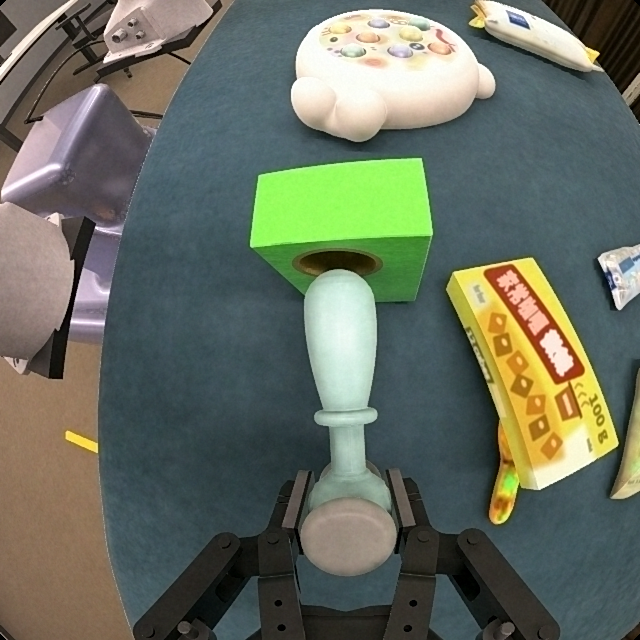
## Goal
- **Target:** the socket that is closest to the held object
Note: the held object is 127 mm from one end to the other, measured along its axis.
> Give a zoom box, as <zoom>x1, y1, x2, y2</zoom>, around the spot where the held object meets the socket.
<zoom>200, 170, 550, 520</zoom>
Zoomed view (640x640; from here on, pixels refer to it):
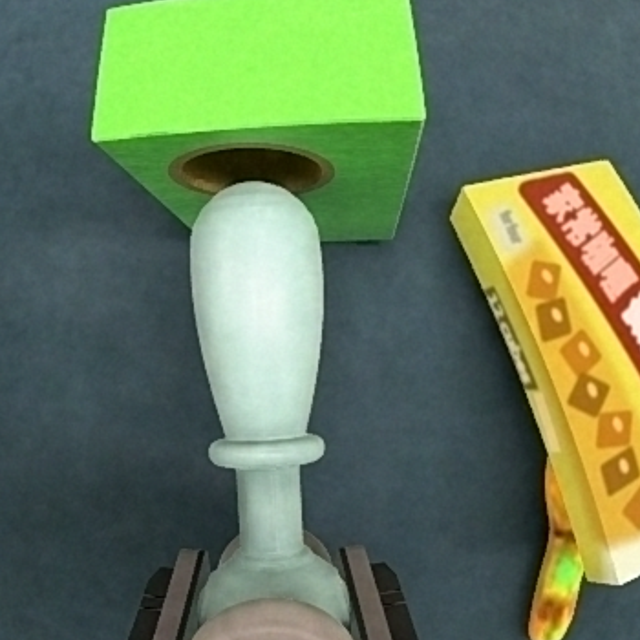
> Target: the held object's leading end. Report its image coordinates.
(250, 184)
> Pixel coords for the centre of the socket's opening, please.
(251, 174)
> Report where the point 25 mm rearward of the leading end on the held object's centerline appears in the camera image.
(256, 281)
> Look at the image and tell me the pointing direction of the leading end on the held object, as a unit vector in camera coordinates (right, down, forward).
[-0.05, -0.98, 0.20]
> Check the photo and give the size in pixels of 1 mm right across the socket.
3.9
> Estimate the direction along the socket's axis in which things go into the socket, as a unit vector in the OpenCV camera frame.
[0.02, -0.98, 0.17]
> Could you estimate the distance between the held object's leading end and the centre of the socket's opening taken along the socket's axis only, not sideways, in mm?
2.7
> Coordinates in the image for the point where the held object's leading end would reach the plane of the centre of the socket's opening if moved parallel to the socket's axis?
(250, 174)
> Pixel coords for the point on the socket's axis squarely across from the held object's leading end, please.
(251, 184)
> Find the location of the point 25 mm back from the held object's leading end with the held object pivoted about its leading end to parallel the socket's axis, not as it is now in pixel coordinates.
(249, 281)
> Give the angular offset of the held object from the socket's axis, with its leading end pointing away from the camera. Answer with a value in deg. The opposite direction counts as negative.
1
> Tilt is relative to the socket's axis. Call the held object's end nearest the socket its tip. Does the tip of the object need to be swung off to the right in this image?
Yes.
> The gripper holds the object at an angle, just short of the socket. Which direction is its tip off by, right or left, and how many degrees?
Left, 4 degrees
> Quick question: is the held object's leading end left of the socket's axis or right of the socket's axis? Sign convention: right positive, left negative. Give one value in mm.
-0.2
